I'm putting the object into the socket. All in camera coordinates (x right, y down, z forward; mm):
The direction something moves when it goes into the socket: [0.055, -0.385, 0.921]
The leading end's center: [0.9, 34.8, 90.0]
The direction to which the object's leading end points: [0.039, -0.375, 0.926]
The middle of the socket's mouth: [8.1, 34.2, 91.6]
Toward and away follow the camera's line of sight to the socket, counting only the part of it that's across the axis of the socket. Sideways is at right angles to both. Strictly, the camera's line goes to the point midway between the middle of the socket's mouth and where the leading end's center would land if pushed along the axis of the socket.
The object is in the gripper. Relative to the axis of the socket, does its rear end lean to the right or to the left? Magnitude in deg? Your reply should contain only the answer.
right, 1°
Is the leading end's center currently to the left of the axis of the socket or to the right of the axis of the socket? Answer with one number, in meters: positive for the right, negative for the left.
-0.007
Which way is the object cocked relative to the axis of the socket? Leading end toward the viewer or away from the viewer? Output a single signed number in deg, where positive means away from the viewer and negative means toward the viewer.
1
